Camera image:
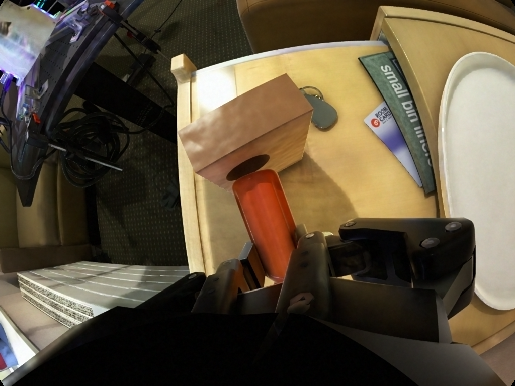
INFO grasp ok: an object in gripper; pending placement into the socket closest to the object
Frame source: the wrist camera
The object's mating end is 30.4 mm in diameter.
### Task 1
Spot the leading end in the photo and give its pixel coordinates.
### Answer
[252, 175]
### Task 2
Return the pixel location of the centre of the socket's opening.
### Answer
[248, 168]
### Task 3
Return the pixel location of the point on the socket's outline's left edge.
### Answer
[226, 180]
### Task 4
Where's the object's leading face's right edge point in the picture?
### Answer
[272, 168]
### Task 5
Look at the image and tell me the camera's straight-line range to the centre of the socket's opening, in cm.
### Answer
14.5 cm
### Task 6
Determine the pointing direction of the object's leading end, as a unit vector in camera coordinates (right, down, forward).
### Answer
[-0.33, -0.94, 0.08]
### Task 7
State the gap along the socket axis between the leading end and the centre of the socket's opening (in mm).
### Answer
6.7 mm
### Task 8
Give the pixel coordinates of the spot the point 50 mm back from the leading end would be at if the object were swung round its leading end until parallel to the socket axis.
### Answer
[290, 245]
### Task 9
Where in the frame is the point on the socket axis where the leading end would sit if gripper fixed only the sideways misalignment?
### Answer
[253, 176]
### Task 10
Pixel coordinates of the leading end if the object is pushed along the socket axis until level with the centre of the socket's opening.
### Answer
[247, 166]
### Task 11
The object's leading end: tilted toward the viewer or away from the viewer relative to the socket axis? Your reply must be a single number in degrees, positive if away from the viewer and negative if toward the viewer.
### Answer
-5.5
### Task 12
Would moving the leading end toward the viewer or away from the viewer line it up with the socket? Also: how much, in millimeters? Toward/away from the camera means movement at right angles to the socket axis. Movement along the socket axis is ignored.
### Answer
Can't tell exactly from this view: somewhere between 2.0 mm toward and 8.0 mm away. A closer look or another angle would help.
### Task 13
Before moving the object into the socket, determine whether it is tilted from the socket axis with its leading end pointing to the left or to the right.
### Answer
right
